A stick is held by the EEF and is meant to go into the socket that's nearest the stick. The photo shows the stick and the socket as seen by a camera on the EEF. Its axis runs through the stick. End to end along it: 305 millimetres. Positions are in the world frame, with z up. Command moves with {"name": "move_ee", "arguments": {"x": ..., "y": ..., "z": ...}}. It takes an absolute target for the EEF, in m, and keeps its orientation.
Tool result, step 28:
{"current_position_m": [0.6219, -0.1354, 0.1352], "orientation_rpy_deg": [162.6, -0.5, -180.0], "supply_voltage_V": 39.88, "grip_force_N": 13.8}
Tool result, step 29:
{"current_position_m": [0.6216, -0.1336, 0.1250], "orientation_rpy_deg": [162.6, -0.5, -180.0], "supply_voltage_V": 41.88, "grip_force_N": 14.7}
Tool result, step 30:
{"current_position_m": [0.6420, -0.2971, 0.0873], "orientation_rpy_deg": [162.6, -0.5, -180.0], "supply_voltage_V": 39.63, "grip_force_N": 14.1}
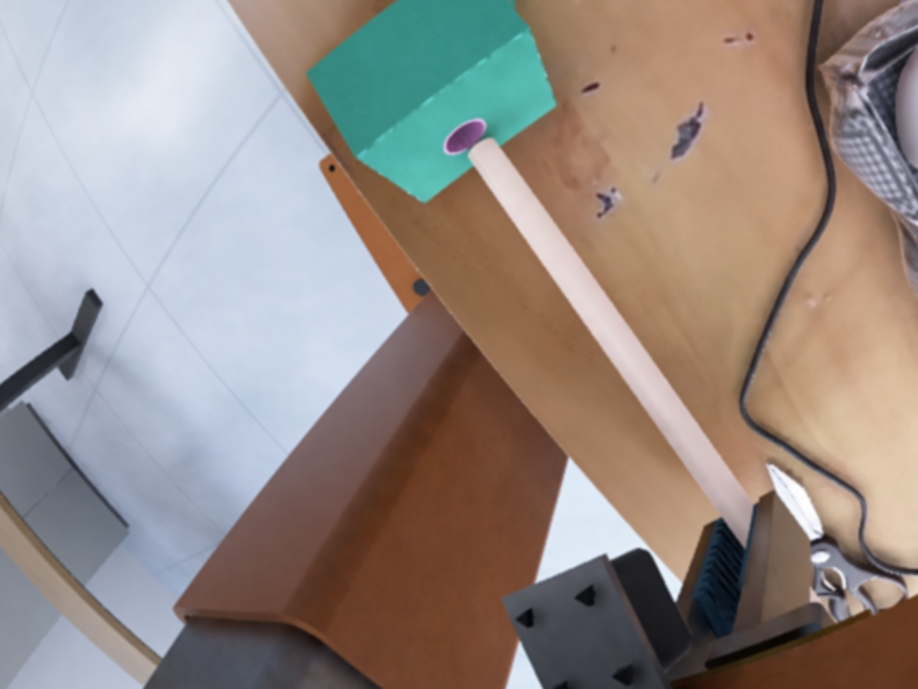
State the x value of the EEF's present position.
0.6420
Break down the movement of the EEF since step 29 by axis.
[0.0204, -0.1635, -0.0377]
